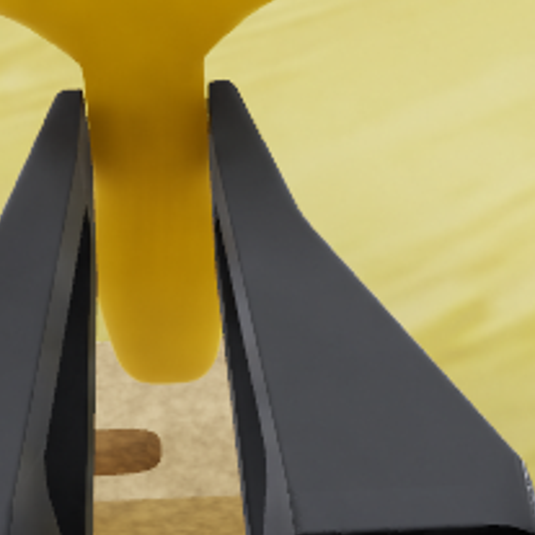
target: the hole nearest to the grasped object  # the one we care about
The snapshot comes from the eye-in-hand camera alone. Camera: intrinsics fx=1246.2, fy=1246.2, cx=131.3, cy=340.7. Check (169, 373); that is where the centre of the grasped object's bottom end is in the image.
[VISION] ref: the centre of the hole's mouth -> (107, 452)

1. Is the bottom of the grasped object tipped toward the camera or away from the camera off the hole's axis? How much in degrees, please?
16° away
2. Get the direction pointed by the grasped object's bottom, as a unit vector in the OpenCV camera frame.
[0.06, 0.42, 0.90]
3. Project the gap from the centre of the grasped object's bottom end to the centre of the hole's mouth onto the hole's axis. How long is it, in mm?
23.2 mm
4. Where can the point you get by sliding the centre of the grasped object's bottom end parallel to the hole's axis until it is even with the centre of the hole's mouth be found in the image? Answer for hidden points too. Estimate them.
(174, 444)
